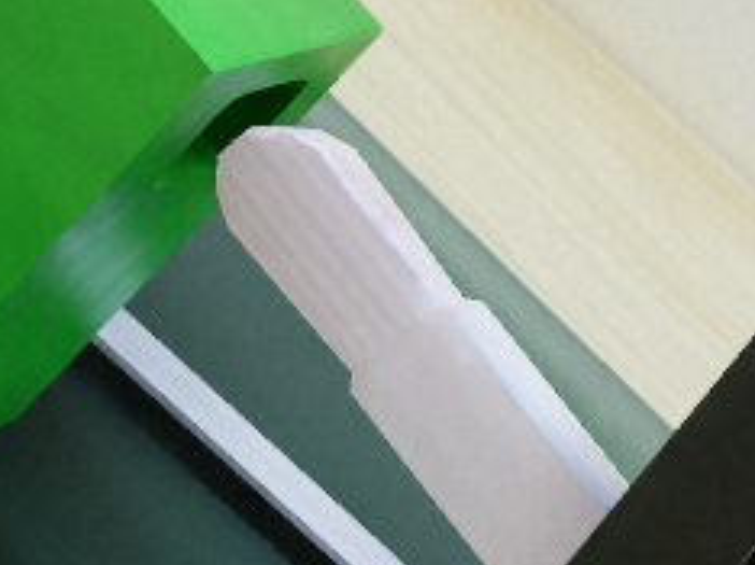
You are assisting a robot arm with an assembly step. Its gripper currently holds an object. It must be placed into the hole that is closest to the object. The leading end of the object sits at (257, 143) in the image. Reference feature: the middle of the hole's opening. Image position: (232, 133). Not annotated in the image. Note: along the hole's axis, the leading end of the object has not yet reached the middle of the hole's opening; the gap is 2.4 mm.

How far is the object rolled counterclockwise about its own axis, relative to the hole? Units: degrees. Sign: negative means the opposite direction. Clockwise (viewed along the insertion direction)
-13
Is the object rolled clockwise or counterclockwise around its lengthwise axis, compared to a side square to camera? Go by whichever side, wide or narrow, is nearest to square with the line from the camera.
counterclockwise
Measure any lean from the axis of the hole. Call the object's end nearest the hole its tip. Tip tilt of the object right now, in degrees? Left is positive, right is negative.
-3°
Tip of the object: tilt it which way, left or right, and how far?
3° to the left
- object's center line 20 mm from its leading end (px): (408, 335)
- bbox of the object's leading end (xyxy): [199, 111, 313, 172]
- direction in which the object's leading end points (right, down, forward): [-0.61, -0.78, 0.12]
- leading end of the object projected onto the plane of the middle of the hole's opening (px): (238, 120)
